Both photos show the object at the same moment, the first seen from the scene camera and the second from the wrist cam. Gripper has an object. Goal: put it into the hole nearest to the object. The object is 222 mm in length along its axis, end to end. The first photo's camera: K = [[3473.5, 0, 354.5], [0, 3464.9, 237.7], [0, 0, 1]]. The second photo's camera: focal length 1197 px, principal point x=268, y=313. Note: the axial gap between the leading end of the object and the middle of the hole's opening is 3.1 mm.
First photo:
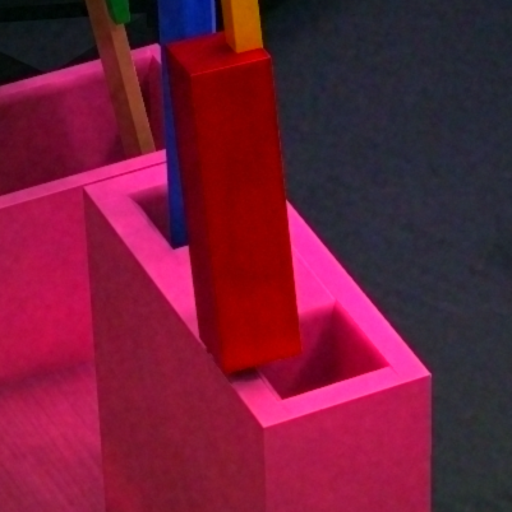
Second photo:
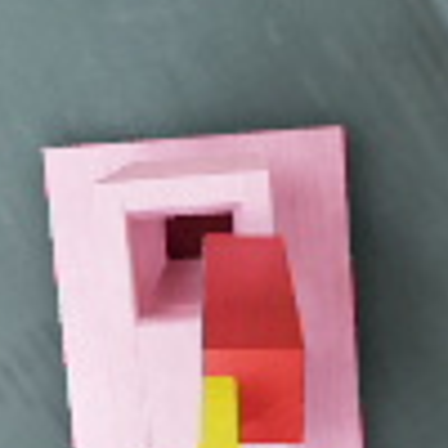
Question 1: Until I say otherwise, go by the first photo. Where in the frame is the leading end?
x=250, y=346

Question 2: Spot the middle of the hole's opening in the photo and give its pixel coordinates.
x=307, y=348

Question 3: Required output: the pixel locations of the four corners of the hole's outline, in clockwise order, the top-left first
x=228, y=333, x=334, y=300, x=387, y=364, x=279, y=399

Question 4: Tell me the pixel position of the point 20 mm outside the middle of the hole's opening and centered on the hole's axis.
x=305, y=262

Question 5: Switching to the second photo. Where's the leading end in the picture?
x=243, y=272

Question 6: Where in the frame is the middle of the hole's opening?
x=187, y=265

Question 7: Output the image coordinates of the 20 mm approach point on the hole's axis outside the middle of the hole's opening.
x=183, y=280

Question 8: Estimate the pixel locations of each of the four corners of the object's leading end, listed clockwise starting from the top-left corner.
x=204, y=233, x=283, y=234, x=281, y=309, x=203, y=309

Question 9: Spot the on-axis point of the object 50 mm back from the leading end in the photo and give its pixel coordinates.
x=250, y=370

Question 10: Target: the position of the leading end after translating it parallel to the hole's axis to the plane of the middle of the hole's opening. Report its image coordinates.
x=243, y=270

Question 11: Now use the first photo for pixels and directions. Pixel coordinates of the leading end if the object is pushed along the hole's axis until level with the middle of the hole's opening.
x=251, y=359

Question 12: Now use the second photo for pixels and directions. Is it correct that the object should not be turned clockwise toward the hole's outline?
Yes

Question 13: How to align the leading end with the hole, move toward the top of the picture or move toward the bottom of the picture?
Up

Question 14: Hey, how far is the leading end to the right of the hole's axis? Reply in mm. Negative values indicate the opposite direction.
11

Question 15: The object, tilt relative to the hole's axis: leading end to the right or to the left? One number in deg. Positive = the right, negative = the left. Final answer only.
-1

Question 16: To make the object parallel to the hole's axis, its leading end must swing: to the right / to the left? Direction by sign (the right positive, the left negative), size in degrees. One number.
1

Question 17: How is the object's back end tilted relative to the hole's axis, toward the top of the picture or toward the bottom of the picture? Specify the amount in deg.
Down, 9°
